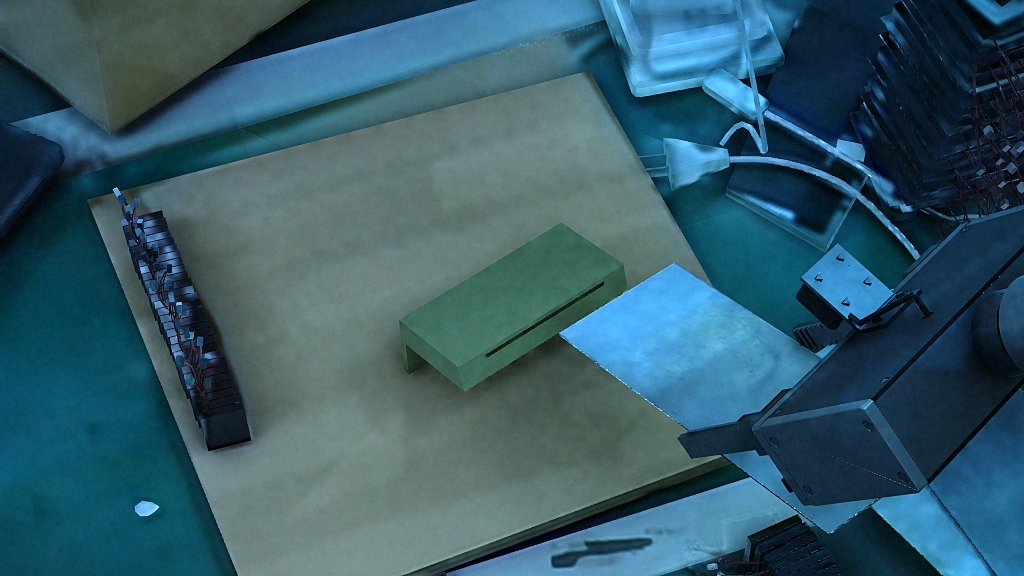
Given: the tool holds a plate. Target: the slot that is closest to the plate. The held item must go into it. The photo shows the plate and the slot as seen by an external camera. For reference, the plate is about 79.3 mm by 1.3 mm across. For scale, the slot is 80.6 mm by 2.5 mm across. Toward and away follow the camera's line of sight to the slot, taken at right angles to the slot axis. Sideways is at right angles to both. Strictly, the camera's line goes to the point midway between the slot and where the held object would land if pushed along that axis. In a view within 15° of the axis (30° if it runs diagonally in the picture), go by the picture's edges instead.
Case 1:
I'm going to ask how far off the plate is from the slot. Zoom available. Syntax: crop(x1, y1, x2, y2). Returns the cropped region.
crop(390, 0, 890, 500)
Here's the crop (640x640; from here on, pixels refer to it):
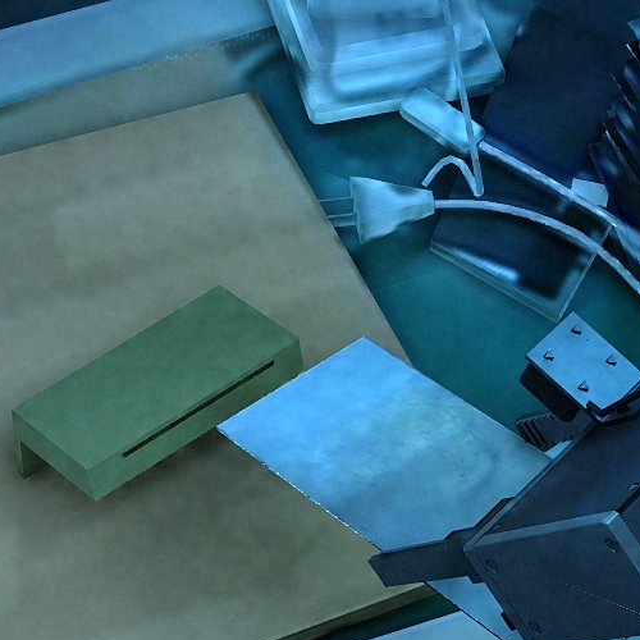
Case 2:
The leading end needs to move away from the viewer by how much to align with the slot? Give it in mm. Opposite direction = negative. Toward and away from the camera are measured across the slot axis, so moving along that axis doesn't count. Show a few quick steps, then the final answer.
Leading end at (291, 381), slot at (199, 408)
Gap along the axis ≈ 27.3 mm
Pushed straight in, it lands at (250, 353)
Its miss has a component of 10.4 px away from the viewer
Scale that way ≈ 1.61 px/mm
Offset = 10.4 / 1.61 = 6.5 mm
Answer: -6.5
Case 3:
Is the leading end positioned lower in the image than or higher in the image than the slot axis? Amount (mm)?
Higher, 31.3 mm
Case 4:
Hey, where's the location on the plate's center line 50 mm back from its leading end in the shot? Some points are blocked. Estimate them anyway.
(368, 435)
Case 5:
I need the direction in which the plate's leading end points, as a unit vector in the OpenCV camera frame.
[-0.58, -0.42, 0.70]
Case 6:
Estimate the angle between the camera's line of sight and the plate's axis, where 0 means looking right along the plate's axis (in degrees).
48°
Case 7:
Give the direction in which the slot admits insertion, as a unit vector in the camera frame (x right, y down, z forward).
[-0.58, -0.42, 0.69]
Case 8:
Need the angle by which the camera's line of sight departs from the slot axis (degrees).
47°
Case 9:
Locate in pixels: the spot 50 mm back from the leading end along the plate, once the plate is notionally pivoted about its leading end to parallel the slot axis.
(369, 435)
